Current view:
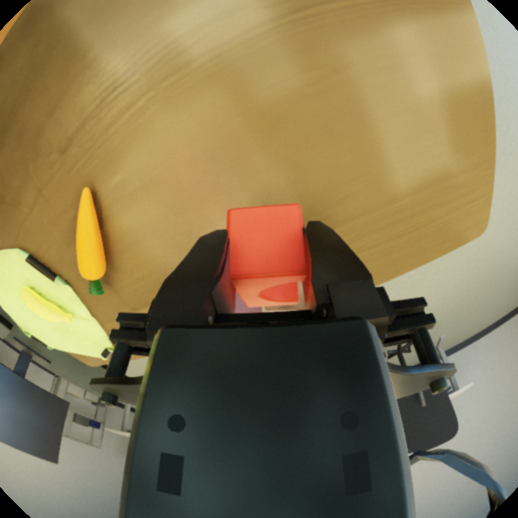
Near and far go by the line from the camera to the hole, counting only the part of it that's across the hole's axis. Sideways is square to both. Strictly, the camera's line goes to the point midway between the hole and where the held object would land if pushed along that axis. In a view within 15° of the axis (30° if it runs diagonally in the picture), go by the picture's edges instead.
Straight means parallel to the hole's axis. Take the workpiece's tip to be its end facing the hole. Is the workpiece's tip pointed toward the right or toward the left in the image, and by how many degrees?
Toward the right, 7°
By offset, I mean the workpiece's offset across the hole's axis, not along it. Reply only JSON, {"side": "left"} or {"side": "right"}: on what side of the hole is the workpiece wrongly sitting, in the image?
{"side": "left"}
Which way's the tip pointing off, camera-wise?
Away from the camera.
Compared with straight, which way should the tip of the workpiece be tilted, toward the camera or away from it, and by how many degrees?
Toward the camera, 6°
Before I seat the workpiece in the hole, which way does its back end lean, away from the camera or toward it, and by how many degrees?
Toward the camera, by 6 degrees.
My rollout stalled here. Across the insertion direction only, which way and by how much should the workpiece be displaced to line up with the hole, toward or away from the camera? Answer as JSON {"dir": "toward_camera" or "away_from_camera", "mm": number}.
{"dir": "away_from_camera", "mm": 9.4}
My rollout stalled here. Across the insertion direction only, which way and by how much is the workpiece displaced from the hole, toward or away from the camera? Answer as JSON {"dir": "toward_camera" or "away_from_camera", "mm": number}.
{"dir": "toward_camera", "mm": 9.4}
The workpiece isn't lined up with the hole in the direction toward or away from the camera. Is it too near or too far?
Too near
